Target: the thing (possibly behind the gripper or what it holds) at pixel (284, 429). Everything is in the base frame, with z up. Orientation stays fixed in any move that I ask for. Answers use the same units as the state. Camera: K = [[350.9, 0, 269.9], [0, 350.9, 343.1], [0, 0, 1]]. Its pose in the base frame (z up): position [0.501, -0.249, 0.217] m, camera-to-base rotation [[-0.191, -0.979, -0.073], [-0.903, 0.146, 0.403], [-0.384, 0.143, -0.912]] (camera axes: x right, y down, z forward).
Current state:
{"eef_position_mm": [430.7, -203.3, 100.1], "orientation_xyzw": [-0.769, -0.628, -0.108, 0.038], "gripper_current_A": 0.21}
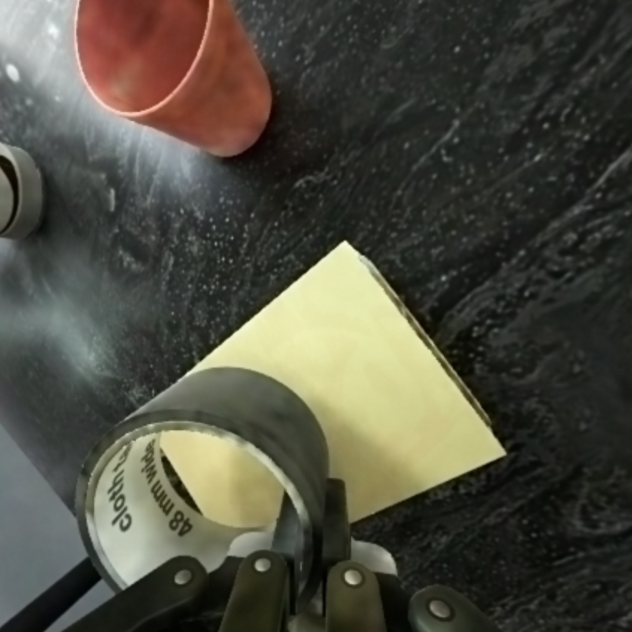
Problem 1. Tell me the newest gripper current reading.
0.21 A
